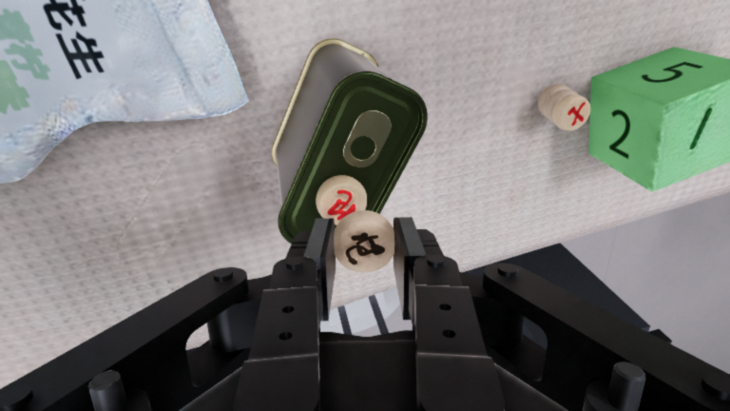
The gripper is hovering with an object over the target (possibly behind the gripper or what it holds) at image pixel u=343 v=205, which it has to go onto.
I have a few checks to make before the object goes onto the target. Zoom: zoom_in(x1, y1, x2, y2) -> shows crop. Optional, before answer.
zoom_in(260, 120, 450, 310)
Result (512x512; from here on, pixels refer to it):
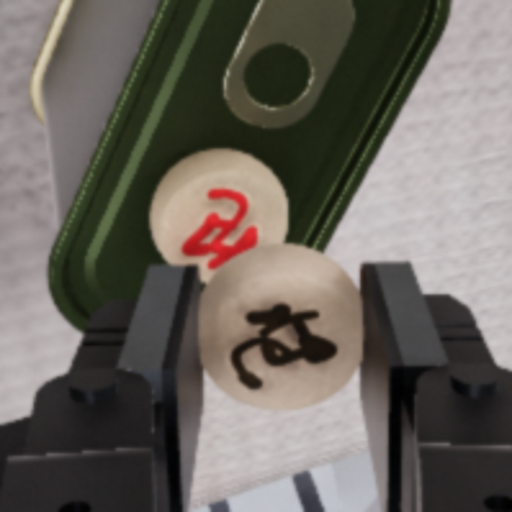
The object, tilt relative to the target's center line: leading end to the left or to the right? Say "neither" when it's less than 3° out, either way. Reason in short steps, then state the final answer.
Leading end at (280, 308)
10 mm back along its center line: (281, 348)
If it were straight, that would be at (296, 348)
The difference has a component of 13.9 px to the left
At about 7.18 px/mm, that's 13.9 / 7.18 = 1.9 mm
Its rear end leans asin(1.9 / 10) = 11° that way, so its leading end points to the right
=> right
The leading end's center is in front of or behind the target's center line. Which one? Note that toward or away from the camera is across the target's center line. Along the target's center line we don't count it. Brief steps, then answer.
Leading end at (280, 308), target at (225, 230)
Gap along the axis ≈ 35.4 mm
Pushed straight on, it lands at (234, 195)
Its miss has a component of 29.4 px toward the viewer
Scale that way ≈ 4.87 px/mm
Offset = 29.4 / 4.87 = 6.0 mm
=> in front
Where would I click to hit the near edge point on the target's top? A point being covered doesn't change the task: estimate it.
(203, 176)
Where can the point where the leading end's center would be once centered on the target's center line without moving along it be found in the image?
(268, 348)
